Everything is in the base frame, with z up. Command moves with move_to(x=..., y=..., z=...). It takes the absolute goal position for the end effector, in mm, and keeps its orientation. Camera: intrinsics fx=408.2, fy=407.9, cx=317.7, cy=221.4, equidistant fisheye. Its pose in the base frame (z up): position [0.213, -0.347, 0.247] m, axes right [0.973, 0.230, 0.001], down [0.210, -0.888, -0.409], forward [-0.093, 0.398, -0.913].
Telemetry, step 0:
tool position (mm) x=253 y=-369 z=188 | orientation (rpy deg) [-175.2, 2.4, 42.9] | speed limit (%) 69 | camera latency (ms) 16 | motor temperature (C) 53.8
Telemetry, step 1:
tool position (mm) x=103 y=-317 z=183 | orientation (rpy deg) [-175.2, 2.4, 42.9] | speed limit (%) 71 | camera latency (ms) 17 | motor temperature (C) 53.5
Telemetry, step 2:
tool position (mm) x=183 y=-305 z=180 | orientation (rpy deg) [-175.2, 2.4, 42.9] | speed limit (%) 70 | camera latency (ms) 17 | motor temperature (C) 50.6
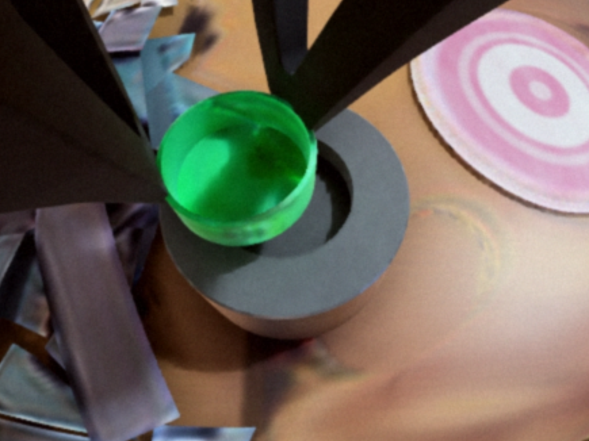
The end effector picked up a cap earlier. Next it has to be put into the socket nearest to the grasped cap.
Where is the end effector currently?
x=183 y=-305 z=180

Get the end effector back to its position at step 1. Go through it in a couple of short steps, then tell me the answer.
Now at x=183 y=-305 z=180
Move by x=-80 y=-12 z=3
x: 183 - 80 = 103
y: -305 - 12 = -317
z: 180 + 3 = 183
Answer: move_to(x=103, y=-317, z=183)
